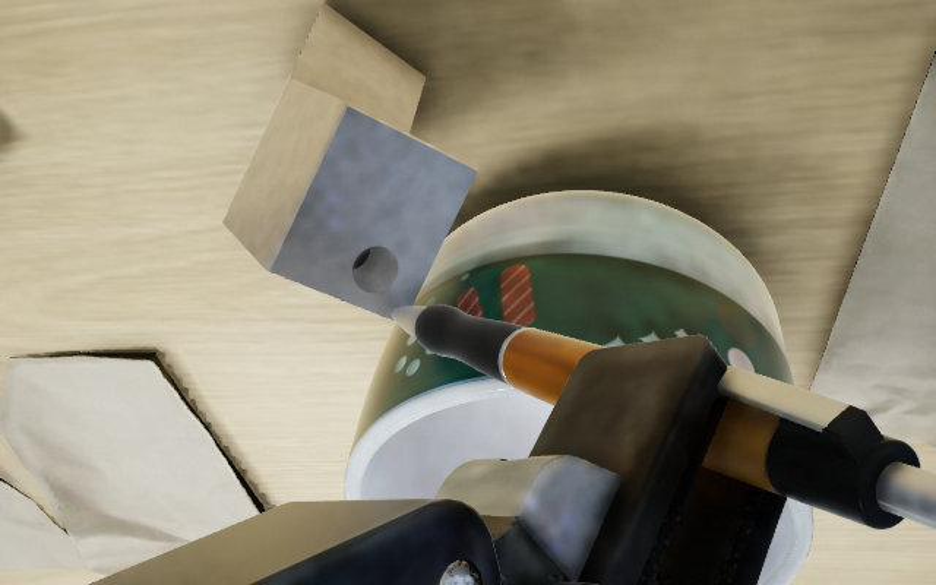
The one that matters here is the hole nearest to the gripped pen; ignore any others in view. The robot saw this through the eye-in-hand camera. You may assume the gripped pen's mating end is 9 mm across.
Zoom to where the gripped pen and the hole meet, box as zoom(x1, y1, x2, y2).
zoom(290, 170, 520, 400)
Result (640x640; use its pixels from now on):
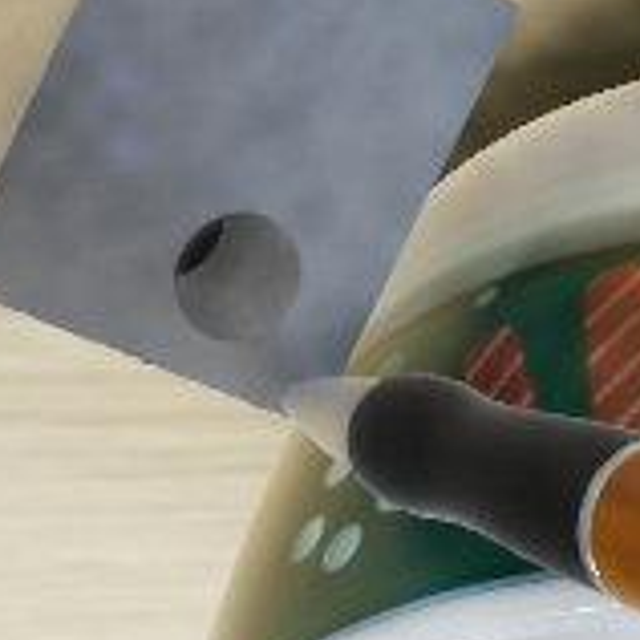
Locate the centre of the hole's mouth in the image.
(238, 277)
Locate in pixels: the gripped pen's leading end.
(297, 399)
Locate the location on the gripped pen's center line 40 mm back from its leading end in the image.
(555, 489)
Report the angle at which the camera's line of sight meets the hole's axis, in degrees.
26°
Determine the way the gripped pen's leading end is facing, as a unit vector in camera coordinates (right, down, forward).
[-0.49, -0.13, 0.86]
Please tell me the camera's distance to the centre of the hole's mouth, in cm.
22.7 cm
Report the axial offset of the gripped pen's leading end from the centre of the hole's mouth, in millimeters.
2 mm
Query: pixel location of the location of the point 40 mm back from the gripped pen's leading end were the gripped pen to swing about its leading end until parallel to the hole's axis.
(512, 585)
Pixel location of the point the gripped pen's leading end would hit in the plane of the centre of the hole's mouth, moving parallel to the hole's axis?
(291, 394)
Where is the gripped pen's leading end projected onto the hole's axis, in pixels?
(245, 282)
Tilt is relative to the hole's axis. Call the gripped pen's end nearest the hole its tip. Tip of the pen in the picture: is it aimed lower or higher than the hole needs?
lower
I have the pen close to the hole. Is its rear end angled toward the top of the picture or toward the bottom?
Top
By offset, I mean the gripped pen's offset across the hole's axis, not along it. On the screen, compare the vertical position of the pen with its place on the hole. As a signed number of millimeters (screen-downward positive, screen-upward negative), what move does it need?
-10 mm
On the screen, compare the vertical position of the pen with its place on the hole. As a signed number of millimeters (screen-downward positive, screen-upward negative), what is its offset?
+10 mm
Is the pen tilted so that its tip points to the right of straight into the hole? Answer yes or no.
no
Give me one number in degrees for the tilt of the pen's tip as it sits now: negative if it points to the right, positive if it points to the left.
+5°
